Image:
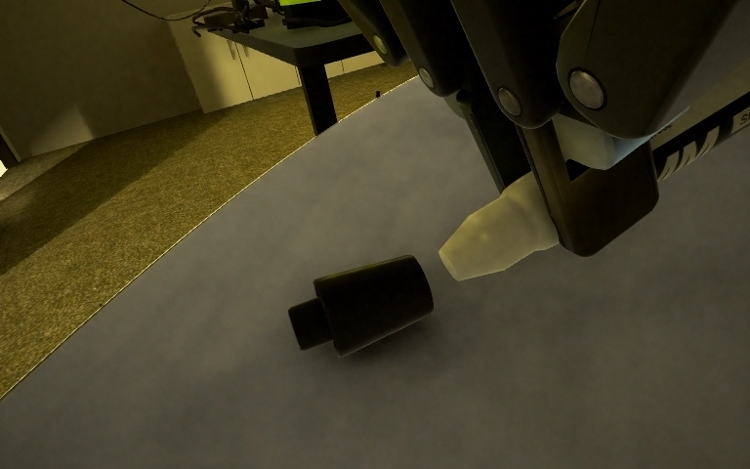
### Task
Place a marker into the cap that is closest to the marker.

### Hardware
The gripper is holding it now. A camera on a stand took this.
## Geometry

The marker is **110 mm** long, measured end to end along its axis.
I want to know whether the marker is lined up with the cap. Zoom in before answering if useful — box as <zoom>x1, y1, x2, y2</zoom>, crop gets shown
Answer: <zoom>370, 180, 560, 370</zoom>
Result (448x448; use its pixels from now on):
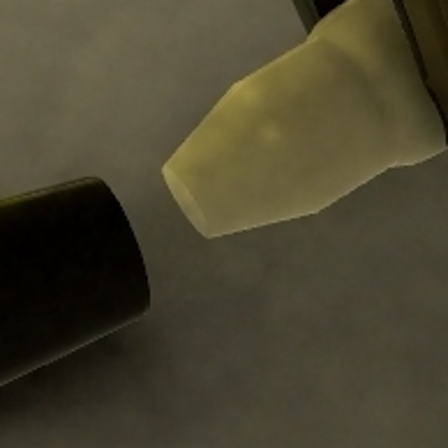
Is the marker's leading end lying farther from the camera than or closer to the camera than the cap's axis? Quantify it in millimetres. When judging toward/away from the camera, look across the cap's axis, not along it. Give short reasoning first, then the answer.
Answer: Leading end at (186, 202), cap at (114, 246)
Gap along the axis ≈ 6.4 mm
Pushed straight in, it lands at (124, 224)
Its miss has a component of 17.5 px closer to the camera
Scale that way ≈ 2.66 px/mm
Offset = 17.5 / 2.66 = 6.6 mm
=> 6.6 mm closer
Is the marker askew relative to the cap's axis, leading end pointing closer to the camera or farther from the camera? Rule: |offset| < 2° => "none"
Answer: Farther
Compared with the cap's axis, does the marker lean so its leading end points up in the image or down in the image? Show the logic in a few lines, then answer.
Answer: Leading end at (186, 202)
20 mm back along its center line: (360, 95)
If it were straight, that would be at (368, 135)
The difference has a component of 39.8 px up in the image
At about 10.31 px/mm, that's 39.8 / 10.31 = 3.9 mm
Its rear end leans asin(3.9 / 20) = 11° that way, so its leading end points down in the image
=> Down
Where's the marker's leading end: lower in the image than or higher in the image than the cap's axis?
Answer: Higher
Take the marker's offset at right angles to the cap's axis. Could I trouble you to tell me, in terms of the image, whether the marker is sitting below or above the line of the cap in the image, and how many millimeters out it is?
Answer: Above, 1.6 mm
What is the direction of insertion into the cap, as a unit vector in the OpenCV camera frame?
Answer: [-0.93, 0.31, -0.20]
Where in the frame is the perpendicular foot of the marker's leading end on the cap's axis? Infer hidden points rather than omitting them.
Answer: (172, 224)
